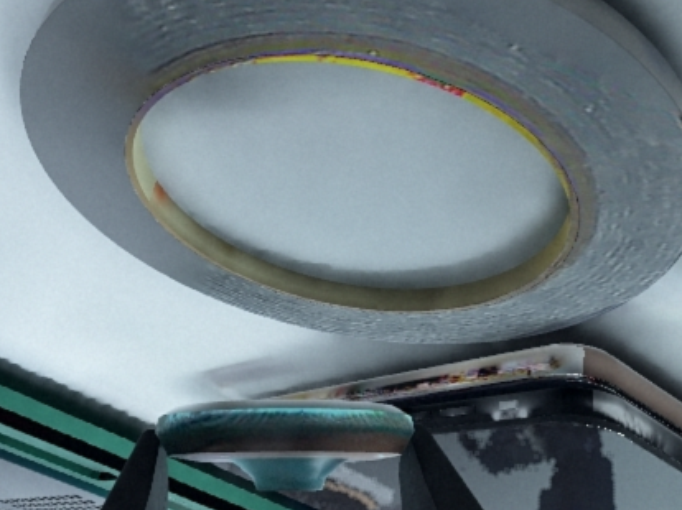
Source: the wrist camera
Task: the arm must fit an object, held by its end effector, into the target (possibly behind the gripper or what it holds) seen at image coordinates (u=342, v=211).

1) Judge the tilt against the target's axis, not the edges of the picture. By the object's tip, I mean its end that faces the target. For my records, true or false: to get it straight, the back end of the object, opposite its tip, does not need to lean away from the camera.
True
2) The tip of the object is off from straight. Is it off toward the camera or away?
toward
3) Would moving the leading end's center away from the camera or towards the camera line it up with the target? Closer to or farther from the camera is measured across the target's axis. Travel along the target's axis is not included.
Towards
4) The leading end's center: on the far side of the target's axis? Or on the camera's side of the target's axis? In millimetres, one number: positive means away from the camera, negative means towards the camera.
+10
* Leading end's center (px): [284, 406]
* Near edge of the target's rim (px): [375, 68]
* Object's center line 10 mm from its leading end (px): [284, 467]
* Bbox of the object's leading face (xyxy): [164, 394, 404, 416]
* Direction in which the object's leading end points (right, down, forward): [-0.01, -0.96, 0.28]
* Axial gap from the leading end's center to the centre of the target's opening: 35 mm
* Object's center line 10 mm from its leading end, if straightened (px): [271, 463]
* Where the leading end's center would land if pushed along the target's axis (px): [323, 233]
